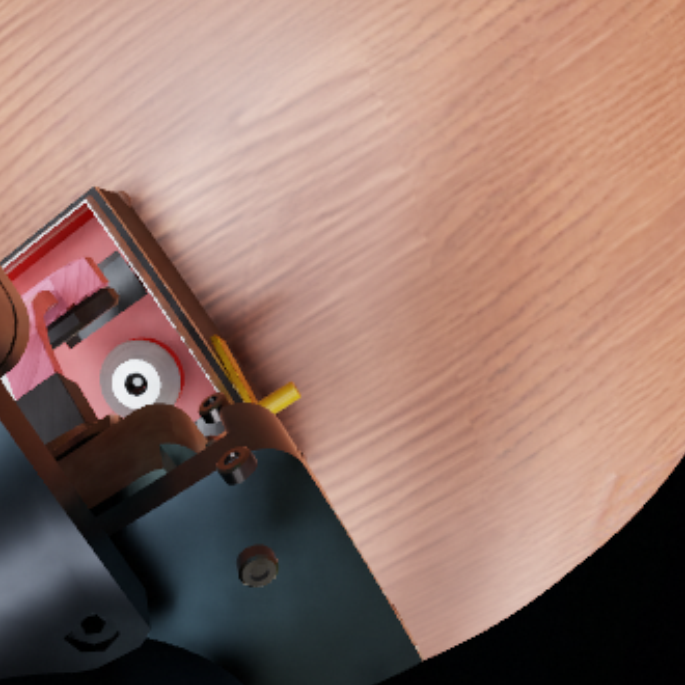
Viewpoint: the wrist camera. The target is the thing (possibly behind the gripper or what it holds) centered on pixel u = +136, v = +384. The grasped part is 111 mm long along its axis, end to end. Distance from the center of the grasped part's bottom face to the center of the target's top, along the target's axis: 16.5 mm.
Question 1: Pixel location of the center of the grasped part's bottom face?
(127, 391)

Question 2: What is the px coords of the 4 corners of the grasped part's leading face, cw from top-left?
(32, 301), (72, 271), (219, 479), (178, 505)

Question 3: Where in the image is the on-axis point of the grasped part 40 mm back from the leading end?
(116, 412)

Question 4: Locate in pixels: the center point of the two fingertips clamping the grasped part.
(91, 461)

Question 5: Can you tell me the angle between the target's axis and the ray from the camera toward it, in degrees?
18 deg

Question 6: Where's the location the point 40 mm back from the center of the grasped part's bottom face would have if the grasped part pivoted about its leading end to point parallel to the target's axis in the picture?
(100, 412)

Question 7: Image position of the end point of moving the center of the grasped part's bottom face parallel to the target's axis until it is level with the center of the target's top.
(136, 384)

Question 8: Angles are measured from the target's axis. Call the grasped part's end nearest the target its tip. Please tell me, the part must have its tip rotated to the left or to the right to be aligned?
To the right.
